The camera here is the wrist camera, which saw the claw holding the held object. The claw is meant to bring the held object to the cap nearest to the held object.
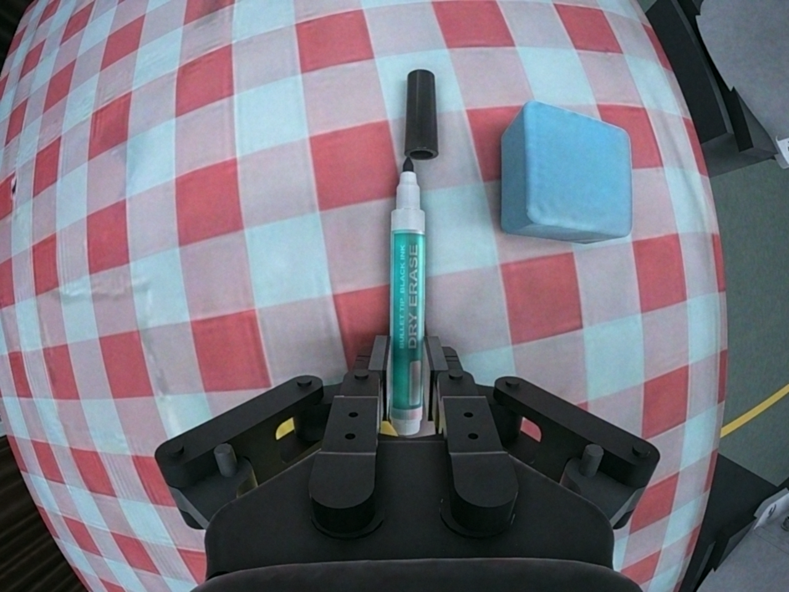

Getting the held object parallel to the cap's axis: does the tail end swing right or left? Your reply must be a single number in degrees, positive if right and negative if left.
-1
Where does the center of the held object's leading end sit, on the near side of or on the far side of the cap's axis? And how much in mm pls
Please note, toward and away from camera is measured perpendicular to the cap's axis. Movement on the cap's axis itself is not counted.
0.1 mm to the far side
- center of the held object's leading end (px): (408, 157)
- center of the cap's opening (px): (421, 154)
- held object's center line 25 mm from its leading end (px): (408, 208)
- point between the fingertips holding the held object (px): (406, 362)
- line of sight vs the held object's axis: 69°
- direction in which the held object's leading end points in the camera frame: [0.01, -1.00, -0.03]
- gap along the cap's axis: 1.4 mm
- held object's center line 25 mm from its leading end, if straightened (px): (407, 209)
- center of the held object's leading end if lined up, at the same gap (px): (421, 157)
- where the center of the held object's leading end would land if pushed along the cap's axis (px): (408, 154)
